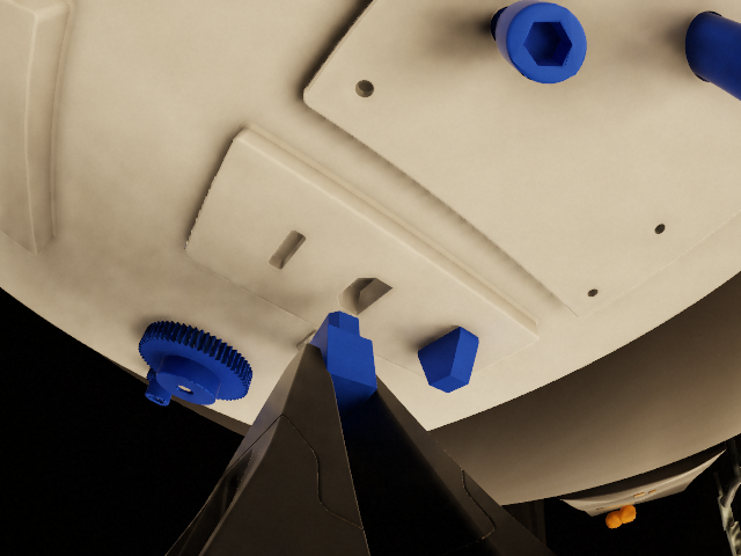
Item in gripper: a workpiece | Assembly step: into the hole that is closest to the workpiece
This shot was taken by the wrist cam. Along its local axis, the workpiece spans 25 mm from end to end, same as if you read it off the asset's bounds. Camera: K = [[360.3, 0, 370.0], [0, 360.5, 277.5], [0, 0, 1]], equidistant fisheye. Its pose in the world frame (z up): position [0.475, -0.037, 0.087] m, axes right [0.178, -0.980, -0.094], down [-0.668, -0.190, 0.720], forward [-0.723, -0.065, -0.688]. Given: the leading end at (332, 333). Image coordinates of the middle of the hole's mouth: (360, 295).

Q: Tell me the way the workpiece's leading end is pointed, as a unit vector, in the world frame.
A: [-0.24, 0.12, -0.96]
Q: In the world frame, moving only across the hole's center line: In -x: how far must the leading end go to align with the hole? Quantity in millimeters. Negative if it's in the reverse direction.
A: -1.1
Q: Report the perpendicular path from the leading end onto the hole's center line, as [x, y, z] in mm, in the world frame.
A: [1.1, -6.5, 0.0]
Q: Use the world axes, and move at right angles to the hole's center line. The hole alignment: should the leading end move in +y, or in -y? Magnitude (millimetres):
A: -y, 6.5 mm
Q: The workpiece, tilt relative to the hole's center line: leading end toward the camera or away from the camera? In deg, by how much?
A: away, 14°
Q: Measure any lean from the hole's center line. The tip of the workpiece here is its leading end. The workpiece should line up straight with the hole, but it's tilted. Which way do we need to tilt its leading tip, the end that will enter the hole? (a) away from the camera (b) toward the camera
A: b
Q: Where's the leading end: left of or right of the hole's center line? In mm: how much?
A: left, 6.5 mm
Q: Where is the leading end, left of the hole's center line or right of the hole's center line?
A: left
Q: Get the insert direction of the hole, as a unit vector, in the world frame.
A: [0.00, 0.00, -1.00]
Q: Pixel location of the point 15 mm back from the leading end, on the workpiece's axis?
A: (331, 373)
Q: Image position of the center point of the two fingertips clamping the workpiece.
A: (337, 367)
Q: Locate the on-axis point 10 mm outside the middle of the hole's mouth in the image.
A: (357, 321)
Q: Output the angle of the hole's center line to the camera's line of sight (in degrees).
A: 50°
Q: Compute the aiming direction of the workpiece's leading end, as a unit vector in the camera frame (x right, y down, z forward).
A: [-0.07, -0.55, 0.83]
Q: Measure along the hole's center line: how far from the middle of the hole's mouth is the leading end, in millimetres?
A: 14.9 mm
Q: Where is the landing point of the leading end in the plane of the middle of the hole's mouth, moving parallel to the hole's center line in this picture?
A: (339, 294)
